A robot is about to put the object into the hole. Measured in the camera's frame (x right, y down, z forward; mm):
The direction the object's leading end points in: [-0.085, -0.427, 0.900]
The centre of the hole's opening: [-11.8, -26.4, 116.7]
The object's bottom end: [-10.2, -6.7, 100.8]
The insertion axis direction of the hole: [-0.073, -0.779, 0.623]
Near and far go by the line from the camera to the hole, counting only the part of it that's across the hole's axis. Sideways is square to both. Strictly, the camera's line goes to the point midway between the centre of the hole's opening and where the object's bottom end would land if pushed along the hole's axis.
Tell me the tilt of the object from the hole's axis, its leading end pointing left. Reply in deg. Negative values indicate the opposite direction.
-1

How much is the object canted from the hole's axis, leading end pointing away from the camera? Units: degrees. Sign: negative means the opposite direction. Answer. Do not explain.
26

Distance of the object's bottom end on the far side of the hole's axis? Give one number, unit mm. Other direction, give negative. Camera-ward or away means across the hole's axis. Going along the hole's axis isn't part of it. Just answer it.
-0.1
